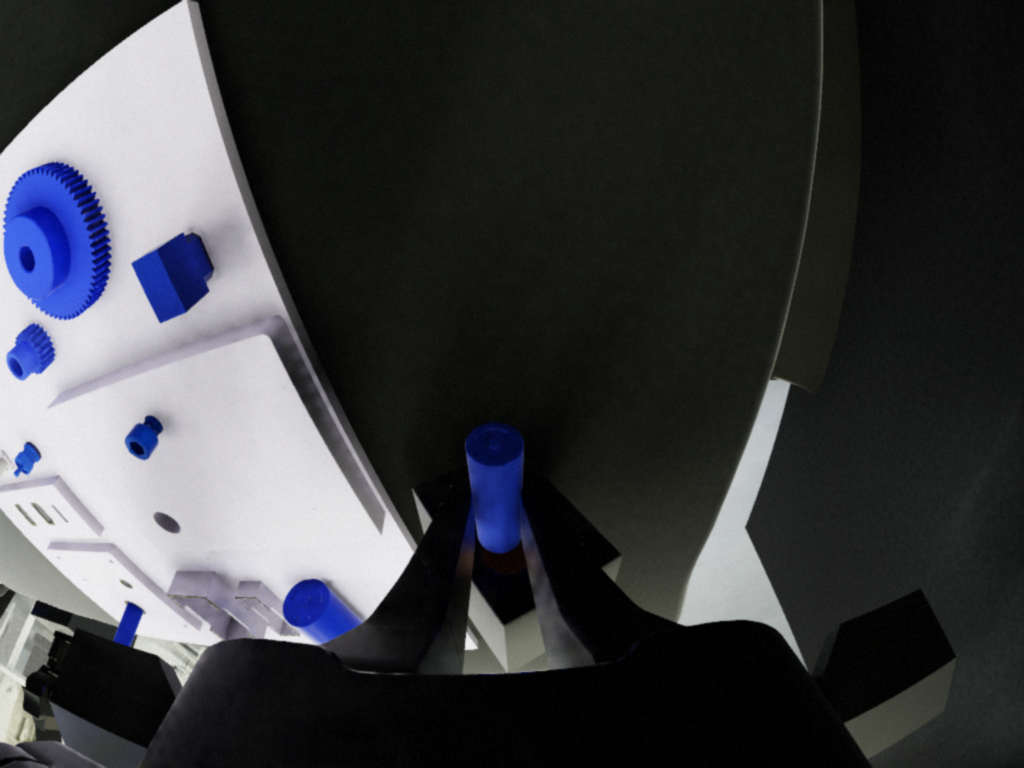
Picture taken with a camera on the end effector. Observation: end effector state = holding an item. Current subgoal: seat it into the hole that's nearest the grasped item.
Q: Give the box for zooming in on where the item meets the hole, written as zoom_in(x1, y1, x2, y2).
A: zoom_in(360, 360, 590, 590)
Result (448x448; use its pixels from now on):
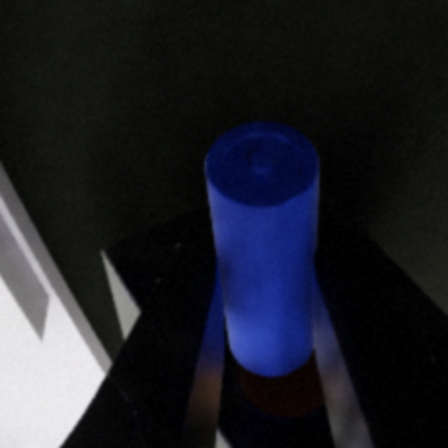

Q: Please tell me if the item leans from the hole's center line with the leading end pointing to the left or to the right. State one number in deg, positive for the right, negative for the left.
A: -1

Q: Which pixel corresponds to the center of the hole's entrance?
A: [289, 376]

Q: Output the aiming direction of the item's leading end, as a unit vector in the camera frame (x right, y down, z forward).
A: [0.00, 0.72, 0.69]

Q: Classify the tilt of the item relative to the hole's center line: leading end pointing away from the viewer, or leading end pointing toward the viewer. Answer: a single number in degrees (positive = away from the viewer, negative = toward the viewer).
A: 9

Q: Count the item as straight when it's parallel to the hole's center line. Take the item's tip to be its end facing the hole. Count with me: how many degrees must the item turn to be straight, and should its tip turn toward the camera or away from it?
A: 9 degrees, toward the camera.

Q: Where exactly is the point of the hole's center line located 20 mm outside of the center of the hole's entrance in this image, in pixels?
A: [286, 304]

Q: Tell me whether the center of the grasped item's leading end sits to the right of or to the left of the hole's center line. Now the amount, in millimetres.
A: 2.7 mm left

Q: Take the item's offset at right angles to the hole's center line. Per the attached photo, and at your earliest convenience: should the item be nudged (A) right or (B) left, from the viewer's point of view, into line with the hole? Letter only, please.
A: A

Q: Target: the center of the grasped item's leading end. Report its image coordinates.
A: [271, 343]

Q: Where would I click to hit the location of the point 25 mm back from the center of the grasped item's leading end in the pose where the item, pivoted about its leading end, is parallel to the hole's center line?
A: [265, 247]

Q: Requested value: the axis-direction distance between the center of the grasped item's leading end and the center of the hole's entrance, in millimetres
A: 2.0

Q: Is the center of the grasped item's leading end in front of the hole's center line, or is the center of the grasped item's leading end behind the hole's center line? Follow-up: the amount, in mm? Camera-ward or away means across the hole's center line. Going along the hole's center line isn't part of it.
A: 5.8 mm behind

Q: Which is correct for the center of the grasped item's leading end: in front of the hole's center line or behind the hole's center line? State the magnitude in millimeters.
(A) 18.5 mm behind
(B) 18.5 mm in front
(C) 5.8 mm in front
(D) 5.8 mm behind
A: D

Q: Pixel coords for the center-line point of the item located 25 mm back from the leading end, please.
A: [268, 267]

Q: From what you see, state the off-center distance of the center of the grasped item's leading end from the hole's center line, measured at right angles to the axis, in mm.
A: 6.4
